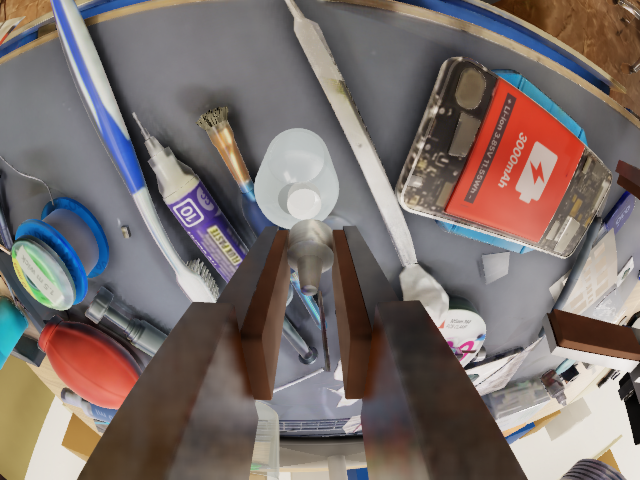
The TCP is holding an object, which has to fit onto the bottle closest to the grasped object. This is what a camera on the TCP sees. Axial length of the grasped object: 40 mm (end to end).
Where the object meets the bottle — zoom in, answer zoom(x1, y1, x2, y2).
zoom(200, 150, 380, 330)
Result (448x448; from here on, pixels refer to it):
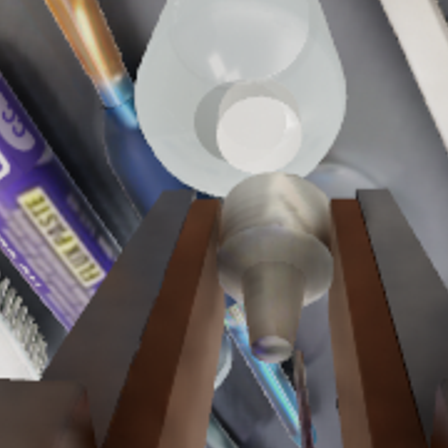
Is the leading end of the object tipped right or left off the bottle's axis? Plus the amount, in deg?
Right, 5.0 degrees
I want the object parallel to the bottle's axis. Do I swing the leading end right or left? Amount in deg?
Left, 5.0 degrees
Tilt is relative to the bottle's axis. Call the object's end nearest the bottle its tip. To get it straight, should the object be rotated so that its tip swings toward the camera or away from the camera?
Away from the camera
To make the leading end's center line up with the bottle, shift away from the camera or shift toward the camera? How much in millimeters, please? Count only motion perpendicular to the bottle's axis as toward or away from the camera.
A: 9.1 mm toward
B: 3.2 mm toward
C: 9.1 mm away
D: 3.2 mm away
A
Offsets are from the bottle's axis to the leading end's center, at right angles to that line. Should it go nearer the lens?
Yes
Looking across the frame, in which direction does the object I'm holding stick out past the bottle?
To the right.
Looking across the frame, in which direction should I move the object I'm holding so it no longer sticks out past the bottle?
To the left.
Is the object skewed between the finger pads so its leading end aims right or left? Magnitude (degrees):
Right, 1.2 degrees
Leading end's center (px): (276, 216)
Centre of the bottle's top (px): (259, 136)
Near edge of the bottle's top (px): (256, 96)
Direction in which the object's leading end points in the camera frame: [0.01, -0.66, 0.75]
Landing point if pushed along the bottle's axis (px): (275, 204)
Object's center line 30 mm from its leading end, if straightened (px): (295, 405)
